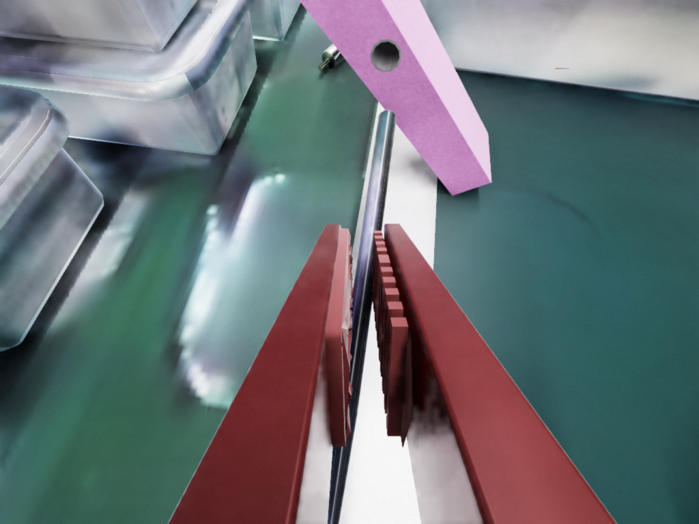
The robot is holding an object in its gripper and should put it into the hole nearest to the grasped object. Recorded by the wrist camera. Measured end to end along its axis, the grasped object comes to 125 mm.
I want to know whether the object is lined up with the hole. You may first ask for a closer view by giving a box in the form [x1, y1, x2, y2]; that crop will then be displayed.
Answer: [300, 0, 520, 220]
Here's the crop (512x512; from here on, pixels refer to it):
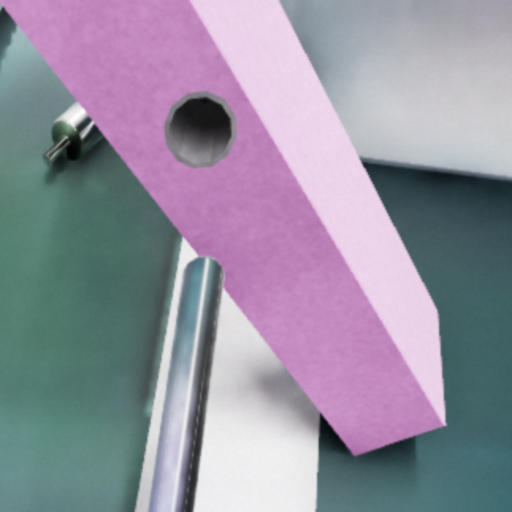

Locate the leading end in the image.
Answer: [204, 266]

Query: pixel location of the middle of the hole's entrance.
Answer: [200, 131]

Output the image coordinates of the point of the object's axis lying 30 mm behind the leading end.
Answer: [177, 468]

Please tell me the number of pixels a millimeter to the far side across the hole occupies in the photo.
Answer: 7.3

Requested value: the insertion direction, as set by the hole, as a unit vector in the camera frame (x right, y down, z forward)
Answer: [0.14, -0.90, 0.42]

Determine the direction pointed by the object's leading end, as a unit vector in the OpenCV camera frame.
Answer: [0.15, -0.96, 0.22]

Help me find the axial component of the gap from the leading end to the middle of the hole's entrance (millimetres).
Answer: 23.4 mm

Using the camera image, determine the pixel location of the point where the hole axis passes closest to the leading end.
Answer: [183, 239]

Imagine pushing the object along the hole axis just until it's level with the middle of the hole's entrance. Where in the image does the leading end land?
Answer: [218, 158]

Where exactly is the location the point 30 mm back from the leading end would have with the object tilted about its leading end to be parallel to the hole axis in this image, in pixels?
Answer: [182, 441]

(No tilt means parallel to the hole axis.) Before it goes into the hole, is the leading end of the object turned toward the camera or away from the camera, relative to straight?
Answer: toward

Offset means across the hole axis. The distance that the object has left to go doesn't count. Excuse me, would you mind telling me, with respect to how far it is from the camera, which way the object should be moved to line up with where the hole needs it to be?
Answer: Nearer the camera
